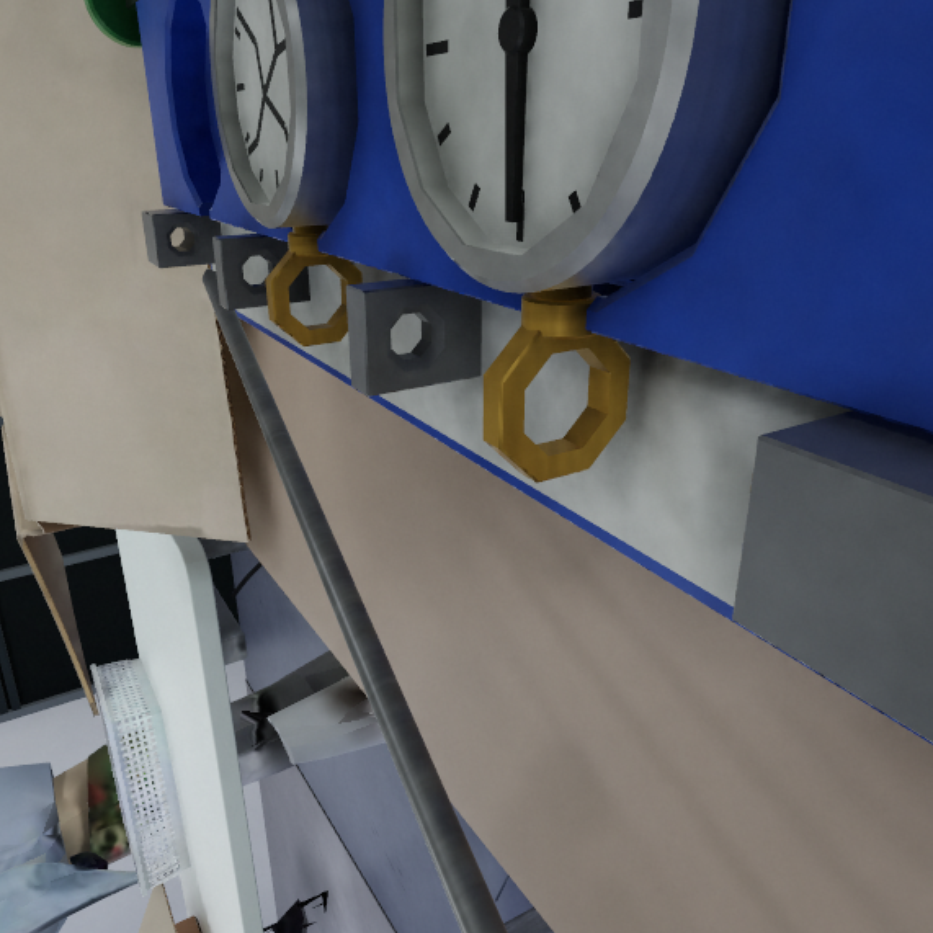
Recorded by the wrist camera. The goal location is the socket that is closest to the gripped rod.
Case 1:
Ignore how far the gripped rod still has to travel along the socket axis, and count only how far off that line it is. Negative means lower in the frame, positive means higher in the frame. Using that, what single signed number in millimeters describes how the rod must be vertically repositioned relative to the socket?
+8 mm
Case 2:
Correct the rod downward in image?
No
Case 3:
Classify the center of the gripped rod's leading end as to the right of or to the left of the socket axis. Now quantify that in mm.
right, 3 mm
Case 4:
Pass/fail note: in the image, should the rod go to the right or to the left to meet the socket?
To the left
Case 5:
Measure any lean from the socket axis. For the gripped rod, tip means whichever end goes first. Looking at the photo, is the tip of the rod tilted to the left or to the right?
To the right.
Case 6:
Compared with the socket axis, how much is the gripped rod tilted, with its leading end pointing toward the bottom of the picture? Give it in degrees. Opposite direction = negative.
-17
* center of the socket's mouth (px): (183, 239)
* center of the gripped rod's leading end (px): (208, 271)
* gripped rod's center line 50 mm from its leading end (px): (246, 362)
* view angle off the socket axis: 14°
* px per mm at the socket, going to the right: 3.5
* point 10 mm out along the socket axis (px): (192, 243)
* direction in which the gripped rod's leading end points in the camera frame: [-0.38, -0.59, 0.71]
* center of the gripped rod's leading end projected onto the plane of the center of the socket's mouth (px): (197, 266)
